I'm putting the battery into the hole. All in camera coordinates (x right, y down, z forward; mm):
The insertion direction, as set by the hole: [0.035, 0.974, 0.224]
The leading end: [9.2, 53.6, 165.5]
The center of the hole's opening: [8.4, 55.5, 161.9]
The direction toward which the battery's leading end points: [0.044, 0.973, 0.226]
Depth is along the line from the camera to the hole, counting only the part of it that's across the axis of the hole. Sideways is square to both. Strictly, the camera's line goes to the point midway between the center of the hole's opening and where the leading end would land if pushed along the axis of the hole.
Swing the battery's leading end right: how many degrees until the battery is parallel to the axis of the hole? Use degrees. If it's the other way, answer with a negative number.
0

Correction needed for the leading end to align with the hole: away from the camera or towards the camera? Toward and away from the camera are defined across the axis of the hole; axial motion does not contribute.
Towards

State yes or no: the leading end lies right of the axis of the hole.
Yes

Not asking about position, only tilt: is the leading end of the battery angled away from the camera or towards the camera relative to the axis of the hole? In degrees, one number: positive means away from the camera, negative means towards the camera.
0
